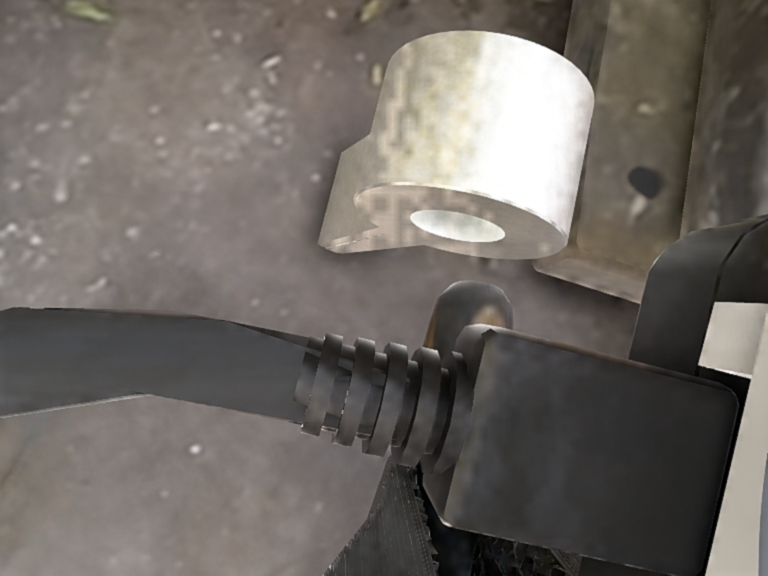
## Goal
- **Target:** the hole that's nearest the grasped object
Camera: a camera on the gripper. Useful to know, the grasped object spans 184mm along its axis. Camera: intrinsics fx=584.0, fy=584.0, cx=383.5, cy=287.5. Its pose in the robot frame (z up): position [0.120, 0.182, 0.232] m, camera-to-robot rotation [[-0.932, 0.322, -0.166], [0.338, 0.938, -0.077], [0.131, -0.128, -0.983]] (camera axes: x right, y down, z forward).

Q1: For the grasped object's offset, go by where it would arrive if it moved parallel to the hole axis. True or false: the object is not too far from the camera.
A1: False

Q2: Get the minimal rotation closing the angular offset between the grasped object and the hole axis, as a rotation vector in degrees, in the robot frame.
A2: [-12, 8, 1]

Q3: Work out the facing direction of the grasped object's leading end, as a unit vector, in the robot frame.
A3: [-0.55, -0.80, -0.24]

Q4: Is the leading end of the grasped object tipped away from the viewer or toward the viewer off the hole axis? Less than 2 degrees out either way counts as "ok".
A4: away

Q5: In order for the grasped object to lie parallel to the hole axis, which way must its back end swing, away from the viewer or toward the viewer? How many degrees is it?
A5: away, 14 degrees

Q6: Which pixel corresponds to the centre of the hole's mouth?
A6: [456, 227]

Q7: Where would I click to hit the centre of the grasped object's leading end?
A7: [477, 288]

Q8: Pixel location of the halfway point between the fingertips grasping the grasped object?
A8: [437, 481]

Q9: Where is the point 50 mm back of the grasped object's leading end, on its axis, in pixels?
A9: [446, 474]

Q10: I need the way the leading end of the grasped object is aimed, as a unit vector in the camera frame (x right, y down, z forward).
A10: [0.21, -0.90, 0.39]

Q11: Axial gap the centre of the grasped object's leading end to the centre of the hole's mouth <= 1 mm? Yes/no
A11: no

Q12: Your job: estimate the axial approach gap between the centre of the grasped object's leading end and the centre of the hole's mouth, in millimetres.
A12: 14.9 mm

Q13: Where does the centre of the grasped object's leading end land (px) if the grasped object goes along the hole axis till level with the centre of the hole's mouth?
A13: [488, 237]
